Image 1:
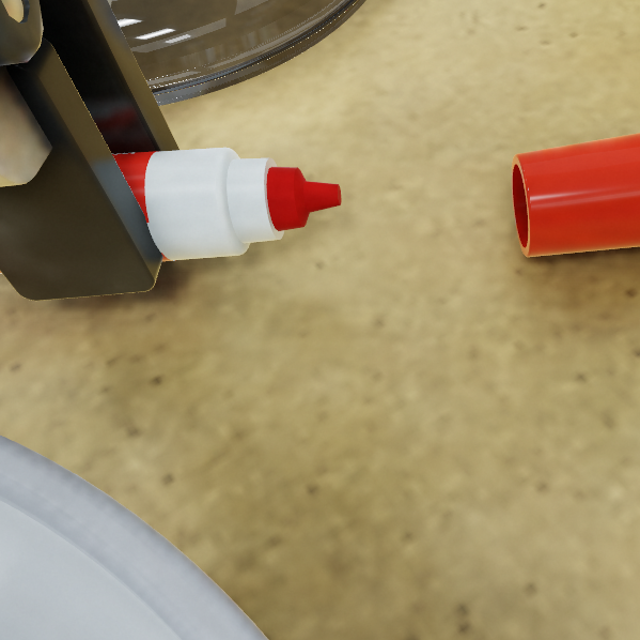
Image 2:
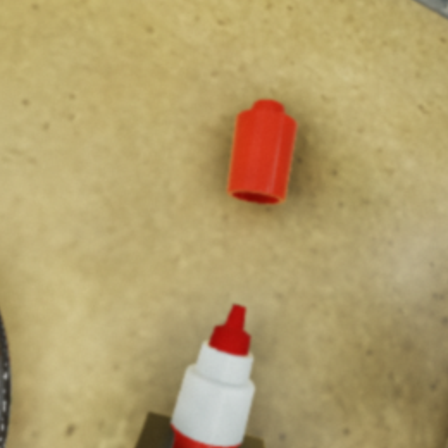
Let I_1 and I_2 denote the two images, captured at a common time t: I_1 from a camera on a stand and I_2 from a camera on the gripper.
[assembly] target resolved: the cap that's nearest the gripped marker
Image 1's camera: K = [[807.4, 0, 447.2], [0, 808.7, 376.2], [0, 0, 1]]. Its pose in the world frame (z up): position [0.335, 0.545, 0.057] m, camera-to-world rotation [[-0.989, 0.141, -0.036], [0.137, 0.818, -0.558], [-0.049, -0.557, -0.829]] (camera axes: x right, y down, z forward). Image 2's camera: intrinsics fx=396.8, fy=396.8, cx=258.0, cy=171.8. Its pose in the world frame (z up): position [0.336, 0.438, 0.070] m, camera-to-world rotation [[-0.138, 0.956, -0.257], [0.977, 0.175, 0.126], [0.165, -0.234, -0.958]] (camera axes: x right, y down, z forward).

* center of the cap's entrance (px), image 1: (520, 206)
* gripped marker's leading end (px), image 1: (339, 194)
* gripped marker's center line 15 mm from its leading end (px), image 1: (243, 201)
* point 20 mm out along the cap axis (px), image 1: (397, 222)
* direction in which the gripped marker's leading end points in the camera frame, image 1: [1.00, -0.06, -0.05]
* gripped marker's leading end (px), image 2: (239, 305)
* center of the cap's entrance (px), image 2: (255, 197)
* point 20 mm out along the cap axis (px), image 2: (245, 271)
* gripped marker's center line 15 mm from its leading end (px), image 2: (222, 371)
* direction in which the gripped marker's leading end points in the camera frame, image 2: [0.26, -0.93, 0.25]
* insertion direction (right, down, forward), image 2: [0.14, -0.96, 0.26]
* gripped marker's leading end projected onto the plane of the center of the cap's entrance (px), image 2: (256, 192)
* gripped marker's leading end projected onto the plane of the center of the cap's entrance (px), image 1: (520, 170)
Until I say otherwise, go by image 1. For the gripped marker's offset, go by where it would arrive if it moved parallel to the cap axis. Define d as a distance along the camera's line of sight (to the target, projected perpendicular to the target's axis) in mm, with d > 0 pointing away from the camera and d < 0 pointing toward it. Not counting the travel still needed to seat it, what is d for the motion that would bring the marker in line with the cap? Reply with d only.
4
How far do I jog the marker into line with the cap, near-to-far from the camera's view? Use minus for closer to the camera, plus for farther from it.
+4 mm
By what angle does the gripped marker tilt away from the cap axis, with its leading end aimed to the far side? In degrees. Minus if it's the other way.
-6.1
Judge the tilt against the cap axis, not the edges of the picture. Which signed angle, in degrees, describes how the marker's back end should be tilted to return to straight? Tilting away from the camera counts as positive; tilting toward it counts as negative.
-6.1°
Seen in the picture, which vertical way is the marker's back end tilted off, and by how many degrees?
Up, 3.5°
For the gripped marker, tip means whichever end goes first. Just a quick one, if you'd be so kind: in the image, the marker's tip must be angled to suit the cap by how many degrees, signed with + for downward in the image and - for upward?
-3.5°
